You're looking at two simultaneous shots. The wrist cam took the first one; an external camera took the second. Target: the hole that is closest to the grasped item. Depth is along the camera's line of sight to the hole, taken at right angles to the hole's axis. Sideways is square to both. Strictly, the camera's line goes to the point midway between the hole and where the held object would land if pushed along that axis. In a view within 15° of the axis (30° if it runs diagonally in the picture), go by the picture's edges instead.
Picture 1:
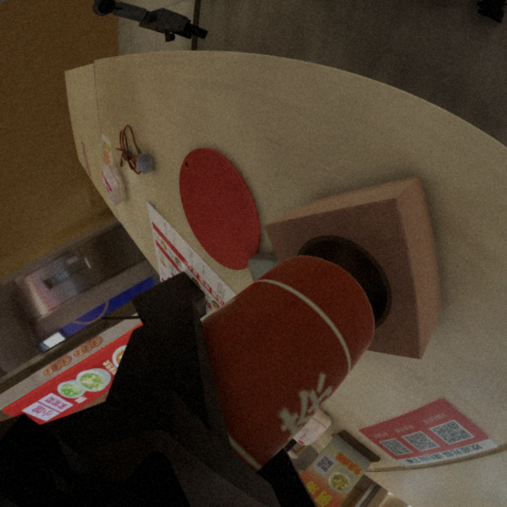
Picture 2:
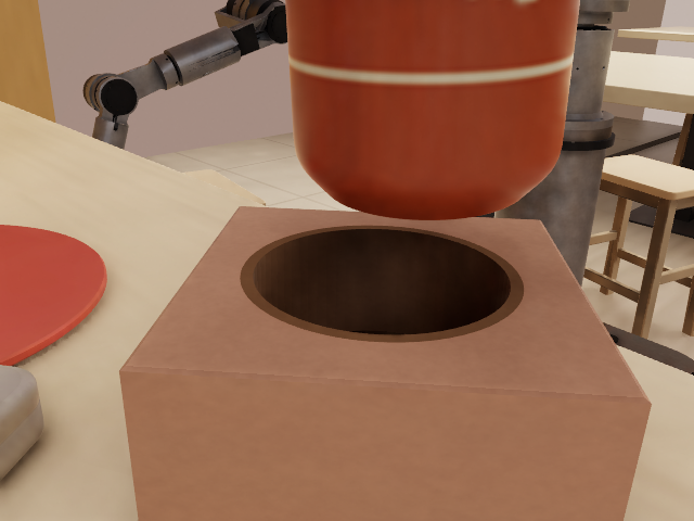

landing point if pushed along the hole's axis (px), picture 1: (349, 278)
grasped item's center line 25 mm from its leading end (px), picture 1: (302, 327)
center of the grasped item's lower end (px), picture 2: (423, 183)
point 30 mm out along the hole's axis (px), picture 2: (386, 160)
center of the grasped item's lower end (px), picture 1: (330, 298)
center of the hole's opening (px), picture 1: (339, 288)
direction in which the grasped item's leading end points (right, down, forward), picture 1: [0.72, -0.48, 0.51]
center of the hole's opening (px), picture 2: (380, 272)
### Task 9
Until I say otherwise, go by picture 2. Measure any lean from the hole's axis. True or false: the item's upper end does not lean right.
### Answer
true
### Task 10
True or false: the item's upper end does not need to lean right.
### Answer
false
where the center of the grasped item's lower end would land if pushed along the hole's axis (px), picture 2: (417, 263)
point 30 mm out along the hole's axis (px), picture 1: (312, 314)
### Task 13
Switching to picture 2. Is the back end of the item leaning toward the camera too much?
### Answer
Yes
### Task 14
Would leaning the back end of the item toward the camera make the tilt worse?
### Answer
Yes
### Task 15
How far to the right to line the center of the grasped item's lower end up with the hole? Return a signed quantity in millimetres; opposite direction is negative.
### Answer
-9.7
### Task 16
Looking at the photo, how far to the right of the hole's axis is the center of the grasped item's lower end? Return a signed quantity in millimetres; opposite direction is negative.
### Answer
9.7
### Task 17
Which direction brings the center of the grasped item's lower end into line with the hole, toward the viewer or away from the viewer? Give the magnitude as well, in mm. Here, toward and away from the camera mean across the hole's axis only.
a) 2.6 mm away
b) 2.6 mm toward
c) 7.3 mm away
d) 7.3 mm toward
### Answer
d
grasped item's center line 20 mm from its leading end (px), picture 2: (426, 106)
